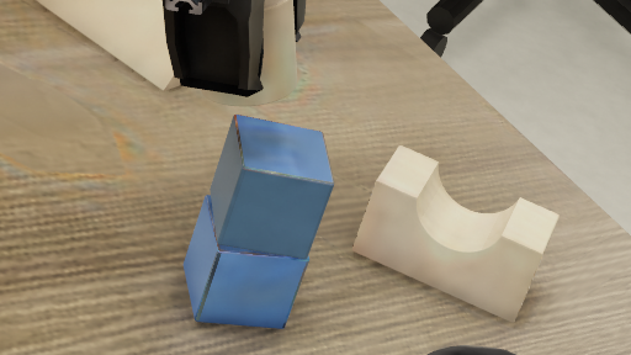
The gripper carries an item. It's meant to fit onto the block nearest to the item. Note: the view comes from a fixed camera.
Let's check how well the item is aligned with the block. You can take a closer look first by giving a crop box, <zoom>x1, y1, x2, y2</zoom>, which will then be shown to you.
<zoom>90, 0, 400, 310</zoom>
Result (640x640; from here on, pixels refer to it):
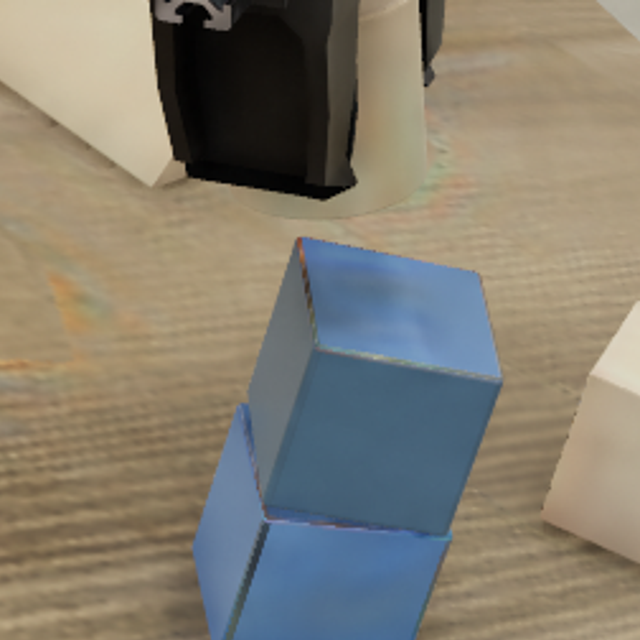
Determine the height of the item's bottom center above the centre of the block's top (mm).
15.4 mm
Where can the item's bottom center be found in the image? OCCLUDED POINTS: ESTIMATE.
(327, 177)
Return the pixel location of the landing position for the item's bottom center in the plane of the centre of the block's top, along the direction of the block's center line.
(299, 263)
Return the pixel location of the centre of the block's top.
(399, 305)
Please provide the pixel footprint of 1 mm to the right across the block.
6.8
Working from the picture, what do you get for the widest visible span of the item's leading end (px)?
201 px
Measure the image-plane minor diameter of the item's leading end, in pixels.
87 px
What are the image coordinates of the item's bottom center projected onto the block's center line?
(429, 220)
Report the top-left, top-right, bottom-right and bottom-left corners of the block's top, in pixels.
(295, 232), (482, 267), (507, 381), (312, 346)
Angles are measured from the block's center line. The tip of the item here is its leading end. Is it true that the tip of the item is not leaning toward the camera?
No
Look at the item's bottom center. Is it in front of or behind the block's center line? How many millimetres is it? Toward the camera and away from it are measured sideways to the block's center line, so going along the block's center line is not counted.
Behind, 2.4 mm
